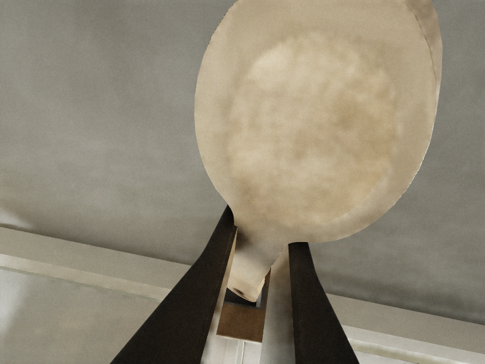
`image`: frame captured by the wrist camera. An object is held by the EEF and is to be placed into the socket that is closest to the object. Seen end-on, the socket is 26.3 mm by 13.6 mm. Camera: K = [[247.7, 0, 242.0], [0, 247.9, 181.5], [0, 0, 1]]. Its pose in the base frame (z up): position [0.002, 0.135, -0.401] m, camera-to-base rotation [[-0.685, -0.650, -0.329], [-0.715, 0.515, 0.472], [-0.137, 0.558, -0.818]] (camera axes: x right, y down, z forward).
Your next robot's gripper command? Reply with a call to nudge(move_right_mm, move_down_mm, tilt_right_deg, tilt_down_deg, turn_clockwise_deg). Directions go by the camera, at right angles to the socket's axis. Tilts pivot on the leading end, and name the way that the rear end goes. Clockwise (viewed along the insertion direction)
nudge(0.1, -0.2, -1, 0, -21)

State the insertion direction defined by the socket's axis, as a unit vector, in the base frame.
[-0.60, 0.72, -0.36]

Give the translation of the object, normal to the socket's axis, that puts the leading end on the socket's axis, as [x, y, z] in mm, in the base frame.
[0.0, -0.1, -0.2]

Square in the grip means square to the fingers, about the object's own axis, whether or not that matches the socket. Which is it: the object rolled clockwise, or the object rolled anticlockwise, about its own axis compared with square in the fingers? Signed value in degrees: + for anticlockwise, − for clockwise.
-19.6

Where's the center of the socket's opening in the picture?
[240, 291]

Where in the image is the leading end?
[241, 288]

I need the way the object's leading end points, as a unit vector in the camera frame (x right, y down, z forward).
[-0.07, 0.56, 0.83]

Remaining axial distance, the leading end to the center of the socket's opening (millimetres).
Unclear when looking along the axis: about 5 to 23 mm. A look from the side would settle it.

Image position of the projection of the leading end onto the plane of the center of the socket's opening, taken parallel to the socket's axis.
[240, 292]

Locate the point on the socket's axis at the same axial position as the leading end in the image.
[241, 288]

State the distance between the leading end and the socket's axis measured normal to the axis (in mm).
0.2
